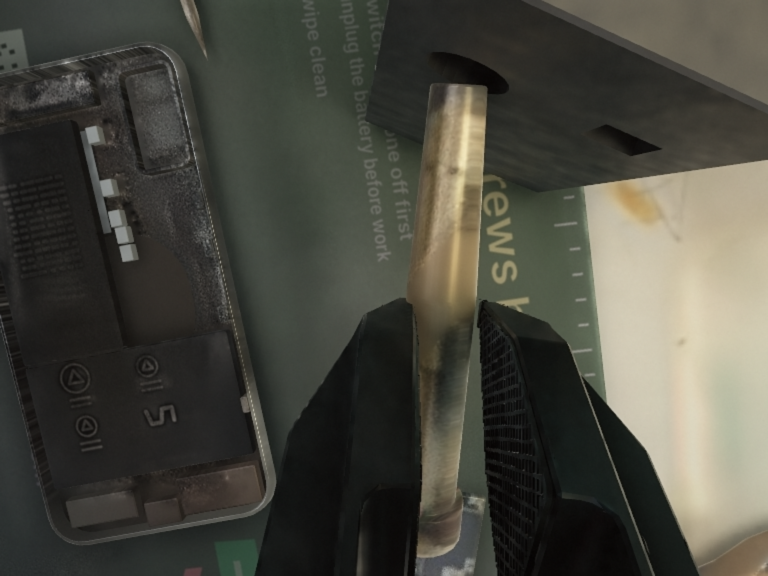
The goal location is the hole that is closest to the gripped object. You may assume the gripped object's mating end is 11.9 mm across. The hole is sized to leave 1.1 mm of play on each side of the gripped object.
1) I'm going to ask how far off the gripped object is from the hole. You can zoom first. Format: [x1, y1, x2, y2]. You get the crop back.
[220, 10, 570, 360]
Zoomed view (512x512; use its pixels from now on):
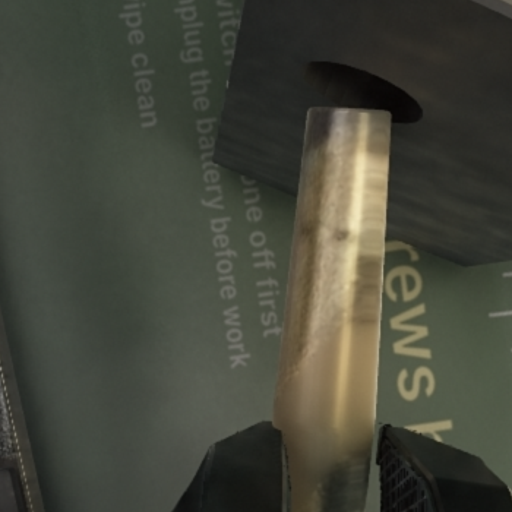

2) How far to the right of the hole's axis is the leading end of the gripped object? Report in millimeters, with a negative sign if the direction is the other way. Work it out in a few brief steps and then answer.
Leading end at [349, 109], hole at [361, 93]
Gap along the axis ≈ 2.0 mm
Pushed straight in, it lands at [356, 91]
Its miss has a component of 5.2 px left
Scale that way ≈ 9.22 px/mm
Offset = 5.2 / 9.22 = 0.6 mm
Answer: -0.6

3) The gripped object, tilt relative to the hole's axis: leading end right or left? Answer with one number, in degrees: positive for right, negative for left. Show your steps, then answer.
Leading end at [349, 109]
30 mm back along its center line: [327, 374]
If it were straight, that would be at [247, 366]
The difference has a component of 79.7 px right
At about 8.61 px/mm, that's 79.7 / 8.61 = 9.3 mm
Its back end leans asin(9.3 / 30) = 18° that way, so its leading end points left
Answer: -18

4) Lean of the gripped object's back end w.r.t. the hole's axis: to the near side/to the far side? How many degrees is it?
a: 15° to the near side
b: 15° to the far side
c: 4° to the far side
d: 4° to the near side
b

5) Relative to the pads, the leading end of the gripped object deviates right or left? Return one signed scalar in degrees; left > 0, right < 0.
1

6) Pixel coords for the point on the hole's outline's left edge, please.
[300, 69]

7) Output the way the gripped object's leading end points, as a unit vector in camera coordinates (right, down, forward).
[0.05, -0.95, -0.32]

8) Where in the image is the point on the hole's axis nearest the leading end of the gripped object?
[354, 111]
